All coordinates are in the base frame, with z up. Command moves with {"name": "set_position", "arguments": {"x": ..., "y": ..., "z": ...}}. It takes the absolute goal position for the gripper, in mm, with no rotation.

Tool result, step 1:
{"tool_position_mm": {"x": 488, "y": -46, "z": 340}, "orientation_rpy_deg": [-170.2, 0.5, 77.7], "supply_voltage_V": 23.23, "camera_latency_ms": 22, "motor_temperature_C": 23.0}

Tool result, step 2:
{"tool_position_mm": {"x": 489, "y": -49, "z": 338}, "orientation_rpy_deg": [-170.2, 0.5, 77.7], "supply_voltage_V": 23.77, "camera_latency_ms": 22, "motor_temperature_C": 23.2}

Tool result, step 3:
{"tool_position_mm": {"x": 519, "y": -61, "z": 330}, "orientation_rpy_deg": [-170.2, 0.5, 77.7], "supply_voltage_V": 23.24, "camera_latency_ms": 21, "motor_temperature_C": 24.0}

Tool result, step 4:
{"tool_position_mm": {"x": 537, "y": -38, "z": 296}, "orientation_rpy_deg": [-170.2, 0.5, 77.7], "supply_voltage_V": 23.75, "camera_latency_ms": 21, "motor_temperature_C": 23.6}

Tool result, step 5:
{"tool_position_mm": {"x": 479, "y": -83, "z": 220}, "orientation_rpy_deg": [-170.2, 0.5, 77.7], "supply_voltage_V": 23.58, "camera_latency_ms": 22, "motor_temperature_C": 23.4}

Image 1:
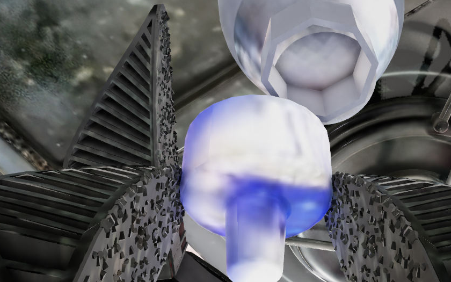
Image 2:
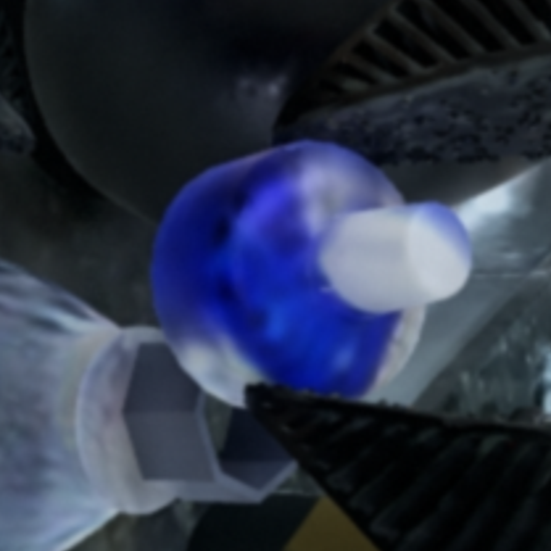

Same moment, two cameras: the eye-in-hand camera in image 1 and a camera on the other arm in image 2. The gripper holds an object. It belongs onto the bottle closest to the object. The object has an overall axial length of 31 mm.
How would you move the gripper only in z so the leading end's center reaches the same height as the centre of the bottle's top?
{"name": "set_position", "arguments": {"x": 479, "y": -83, "z": 212}}
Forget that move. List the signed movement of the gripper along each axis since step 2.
{"x": -10, "y": -34, "z": -118}
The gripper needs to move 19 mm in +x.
{"name": "set_position", "arguments": {"x": 498, "y": -83, "z": 220}}
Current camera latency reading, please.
22 ms
